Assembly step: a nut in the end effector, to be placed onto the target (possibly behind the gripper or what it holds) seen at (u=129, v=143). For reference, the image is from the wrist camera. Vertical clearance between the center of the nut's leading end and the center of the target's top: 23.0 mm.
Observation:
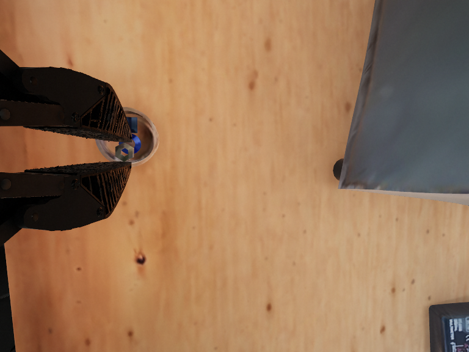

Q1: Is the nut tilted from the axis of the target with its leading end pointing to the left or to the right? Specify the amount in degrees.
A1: Can't tell exactly from this view: somewhere between 15 deg left and 19 deg right. A closer look or another angle would help.
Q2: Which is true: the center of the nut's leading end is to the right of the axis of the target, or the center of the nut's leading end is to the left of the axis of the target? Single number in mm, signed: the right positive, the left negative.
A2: 0
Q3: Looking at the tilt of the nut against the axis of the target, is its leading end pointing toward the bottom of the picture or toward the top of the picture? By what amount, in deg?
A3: Unclear from this view: probably between 14 deg up and 22 deg down. I'd look again from closer, or from another side.
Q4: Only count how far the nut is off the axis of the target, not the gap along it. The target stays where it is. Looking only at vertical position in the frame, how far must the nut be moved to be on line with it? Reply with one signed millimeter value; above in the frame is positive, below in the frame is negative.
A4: +6 mm
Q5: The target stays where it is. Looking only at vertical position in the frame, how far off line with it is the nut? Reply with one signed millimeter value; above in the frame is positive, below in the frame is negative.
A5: -6 mm
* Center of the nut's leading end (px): (125, 152)
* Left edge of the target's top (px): (118, 143)
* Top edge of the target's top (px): (129, 133)
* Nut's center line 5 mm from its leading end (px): (124, 152)
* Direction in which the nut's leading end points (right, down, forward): [-0.19, -0.08, 0.98]
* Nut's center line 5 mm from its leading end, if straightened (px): (124, 152)
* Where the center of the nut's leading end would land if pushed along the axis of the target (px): (130, 151)
